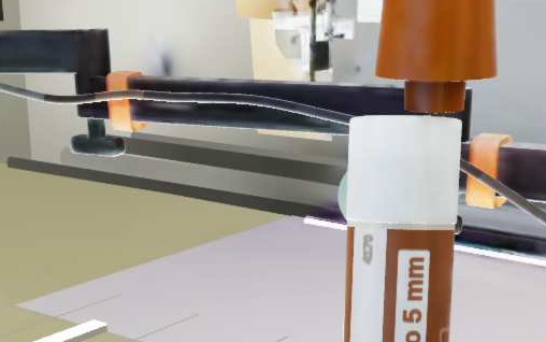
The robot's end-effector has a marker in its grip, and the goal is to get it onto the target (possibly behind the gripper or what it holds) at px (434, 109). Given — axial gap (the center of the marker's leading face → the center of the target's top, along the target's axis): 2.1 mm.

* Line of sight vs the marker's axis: 86°
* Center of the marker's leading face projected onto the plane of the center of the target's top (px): [405, 106]
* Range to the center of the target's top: 16.3 cm

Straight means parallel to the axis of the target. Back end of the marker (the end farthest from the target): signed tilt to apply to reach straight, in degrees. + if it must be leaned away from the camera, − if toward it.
12°

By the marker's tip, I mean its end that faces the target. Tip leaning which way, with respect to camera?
Away from the camera.
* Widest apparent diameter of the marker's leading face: 112 px
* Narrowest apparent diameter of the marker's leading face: 8 px
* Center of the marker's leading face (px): [405, 119]

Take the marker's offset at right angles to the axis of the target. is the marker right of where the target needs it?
no

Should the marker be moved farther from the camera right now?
No
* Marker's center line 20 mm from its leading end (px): [399, 243]
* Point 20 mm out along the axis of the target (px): [428, 233]
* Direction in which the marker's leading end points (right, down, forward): [0.03, -0.99, -0.11]
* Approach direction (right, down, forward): [-0.02, -0.95, -0.31]
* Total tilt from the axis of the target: 12°
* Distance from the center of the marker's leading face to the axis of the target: 5.7 mm
